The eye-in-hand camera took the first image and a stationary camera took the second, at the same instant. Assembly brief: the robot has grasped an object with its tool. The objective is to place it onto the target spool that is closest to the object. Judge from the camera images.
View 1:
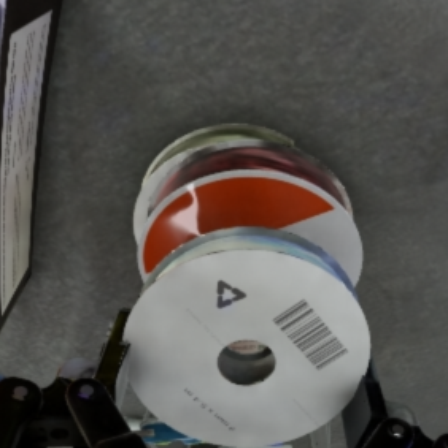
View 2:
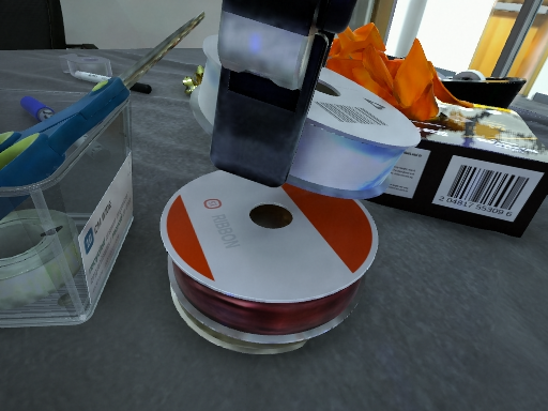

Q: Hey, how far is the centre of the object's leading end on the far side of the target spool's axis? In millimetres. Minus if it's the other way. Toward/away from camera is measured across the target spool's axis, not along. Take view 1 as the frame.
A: -6
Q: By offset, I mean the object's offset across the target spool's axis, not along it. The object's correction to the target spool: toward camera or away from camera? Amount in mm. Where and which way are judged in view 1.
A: Away from camera, 6 mm.
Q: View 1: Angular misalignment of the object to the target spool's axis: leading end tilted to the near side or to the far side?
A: far side
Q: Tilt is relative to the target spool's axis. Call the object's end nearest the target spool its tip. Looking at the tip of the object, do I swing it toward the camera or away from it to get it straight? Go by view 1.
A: Toward
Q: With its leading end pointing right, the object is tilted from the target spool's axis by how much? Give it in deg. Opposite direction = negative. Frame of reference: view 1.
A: -1.3
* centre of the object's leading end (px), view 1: [247, 331]
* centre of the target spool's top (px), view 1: [249, 269]
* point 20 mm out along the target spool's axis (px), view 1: [249, 302]
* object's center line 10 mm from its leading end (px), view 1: [248, 347]
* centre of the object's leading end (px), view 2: [295, 131]
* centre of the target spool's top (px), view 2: [271, 214]
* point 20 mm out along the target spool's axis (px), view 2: [274, 176]
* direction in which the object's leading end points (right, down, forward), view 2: [-0.36, 0.75, 0.55]
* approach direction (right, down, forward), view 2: [-0.08, 0.82, 0.57]
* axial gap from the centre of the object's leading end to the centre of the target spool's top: 41 mm
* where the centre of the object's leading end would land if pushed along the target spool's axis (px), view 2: [284, 214]
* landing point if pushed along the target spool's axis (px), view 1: [249, 258]
